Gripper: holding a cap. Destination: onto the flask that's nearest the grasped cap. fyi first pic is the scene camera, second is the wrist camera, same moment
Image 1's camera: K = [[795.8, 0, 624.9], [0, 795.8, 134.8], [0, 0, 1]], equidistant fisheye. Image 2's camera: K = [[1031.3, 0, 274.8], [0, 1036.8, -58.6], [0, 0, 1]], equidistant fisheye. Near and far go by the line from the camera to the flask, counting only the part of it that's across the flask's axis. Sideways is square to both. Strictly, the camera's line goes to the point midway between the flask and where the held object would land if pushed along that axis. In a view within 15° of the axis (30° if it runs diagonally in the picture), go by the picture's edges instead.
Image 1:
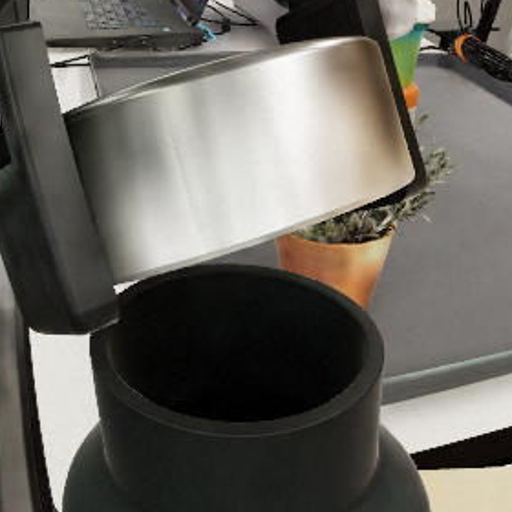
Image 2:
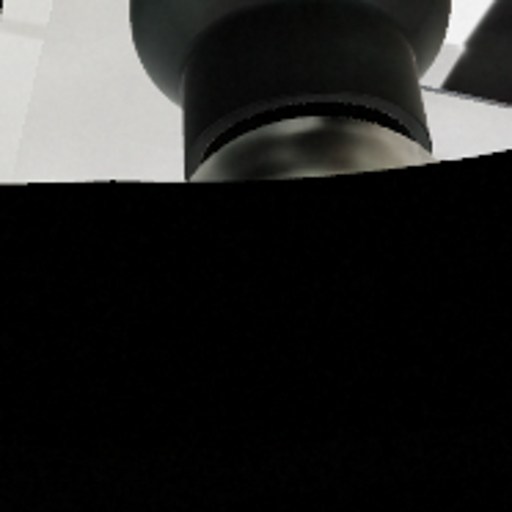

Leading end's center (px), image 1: (239, 231)
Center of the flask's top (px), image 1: (236, 335)
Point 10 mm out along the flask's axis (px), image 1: (235, 281)
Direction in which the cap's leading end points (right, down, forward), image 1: [0.26, 0.96, 0.09]
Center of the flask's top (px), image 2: (309, 169)
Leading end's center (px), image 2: (321, 253)
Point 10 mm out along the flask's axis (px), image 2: (314, 213)
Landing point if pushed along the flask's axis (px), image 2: (311, 170)
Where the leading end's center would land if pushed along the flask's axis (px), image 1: (239, 335)
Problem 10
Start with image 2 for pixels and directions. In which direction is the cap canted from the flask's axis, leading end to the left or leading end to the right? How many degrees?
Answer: Right, 3°
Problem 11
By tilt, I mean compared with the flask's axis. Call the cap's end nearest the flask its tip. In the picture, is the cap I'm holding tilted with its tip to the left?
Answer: No
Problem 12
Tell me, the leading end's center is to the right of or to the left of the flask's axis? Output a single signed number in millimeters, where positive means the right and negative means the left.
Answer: 0
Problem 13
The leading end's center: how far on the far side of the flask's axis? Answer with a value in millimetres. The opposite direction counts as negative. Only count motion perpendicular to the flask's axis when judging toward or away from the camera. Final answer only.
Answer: 0
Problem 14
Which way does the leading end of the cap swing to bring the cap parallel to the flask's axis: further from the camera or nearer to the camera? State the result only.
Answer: Nearer
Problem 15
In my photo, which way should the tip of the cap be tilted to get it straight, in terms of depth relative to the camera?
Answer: Toward the camera
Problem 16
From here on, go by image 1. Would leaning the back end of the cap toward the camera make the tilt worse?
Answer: No
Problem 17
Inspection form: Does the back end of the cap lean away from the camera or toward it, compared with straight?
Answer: The back end leans 22° away from the camera.
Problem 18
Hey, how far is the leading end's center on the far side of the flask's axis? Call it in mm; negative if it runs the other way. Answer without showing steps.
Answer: 0
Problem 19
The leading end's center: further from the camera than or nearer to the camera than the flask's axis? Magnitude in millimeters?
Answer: 0 mm
